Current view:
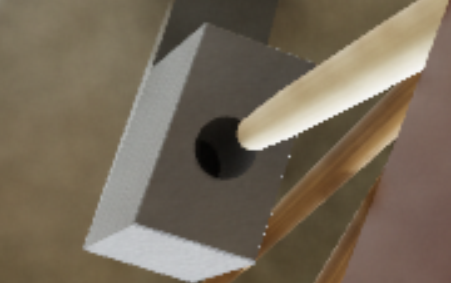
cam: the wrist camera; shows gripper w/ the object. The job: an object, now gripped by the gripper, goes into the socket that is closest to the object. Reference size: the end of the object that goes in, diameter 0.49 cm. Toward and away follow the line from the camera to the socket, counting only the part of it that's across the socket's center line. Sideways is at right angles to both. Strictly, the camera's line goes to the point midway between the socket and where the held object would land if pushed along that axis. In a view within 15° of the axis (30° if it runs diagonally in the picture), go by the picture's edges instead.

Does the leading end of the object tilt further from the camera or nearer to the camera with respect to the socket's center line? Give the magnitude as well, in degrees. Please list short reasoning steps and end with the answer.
If it were straight, the object would be seen about 18° from end-on
It's seen about 17° from end-on
Its tail end leans 18 - 17 = 1° nearer to the camera, so its leading end points further from the camera
Final answer: 1° further
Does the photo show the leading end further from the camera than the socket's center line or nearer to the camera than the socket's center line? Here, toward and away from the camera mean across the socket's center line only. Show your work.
Leading end at (251, 134), socket at (226, 147)
Gap along the axis ≈ 20.7 mm
Pushed straight in, it lands at (204, 160)
Its miss has a component of 25.1 px nearer to the camera
Scale that way ≈ 7.96 px/mm
Offset = 25.1 / 7.96 = 3.2 mm
Final answer: Nearer
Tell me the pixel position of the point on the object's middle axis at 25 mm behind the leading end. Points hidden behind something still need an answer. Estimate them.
(318, 95)
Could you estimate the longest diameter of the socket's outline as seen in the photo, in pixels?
64
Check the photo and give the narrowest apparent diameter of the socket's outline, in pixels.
62
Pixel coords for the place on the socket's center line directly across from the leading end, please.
(274, 120)
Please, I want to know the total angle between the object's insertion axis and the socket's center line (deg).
1
